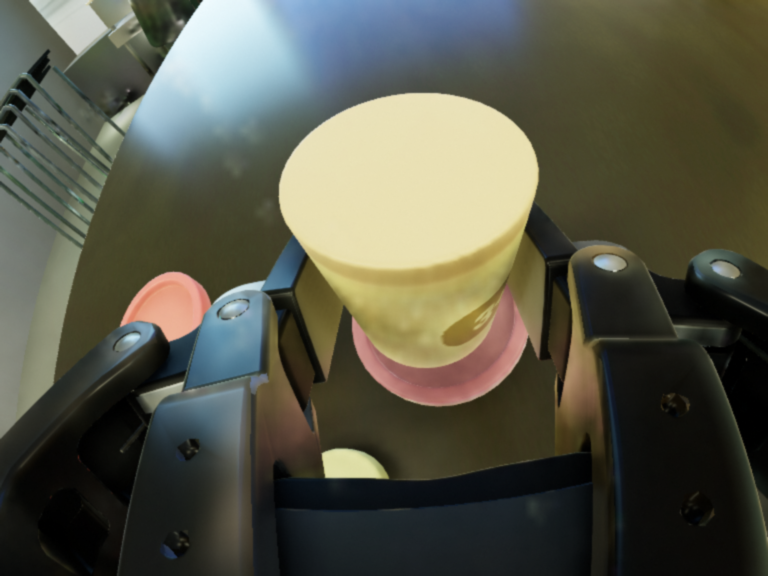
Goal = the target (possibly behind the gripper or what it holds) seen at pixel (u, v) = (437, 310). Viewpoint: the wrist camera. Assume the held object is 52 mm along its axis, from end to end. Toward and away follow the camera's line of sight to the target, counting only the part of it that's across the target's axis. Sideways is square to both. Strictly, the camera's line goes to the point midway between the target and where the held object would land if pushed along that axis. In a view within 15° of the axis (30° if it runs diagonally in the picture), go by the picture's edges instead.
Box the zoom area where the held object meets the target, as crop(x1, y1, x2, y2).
crop(240, 90, 590, 440)
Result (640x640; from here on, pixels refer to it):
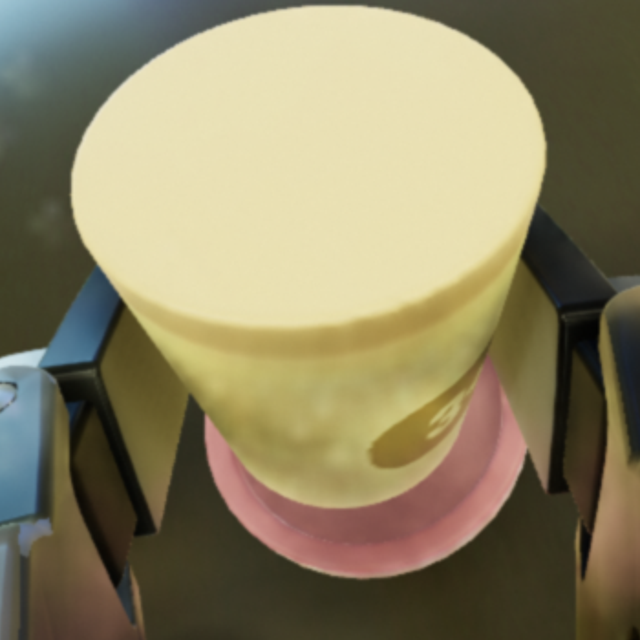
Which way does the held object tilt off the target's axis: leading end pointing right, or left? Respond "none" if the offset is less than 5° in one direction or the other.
left
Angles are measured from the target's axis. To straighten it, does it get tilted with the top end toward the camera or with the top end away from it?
Top toward
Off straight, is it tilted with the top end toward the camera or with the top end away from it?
Top away
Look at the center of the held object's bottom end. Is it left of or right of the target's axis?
left
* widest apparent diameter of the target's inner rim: 282 px
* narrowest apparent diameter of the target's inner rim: 257 px
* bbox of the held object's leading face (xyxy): [222, 294, 465, 510]
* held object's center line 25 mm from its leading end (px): [328, 295]
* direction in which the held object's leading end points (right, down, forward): [0.17, 0.52, 0.84]
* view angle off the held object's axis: 29°
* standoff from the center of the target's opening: 5.8 mm
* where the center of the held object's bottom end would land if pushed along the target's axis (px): [349, 407]
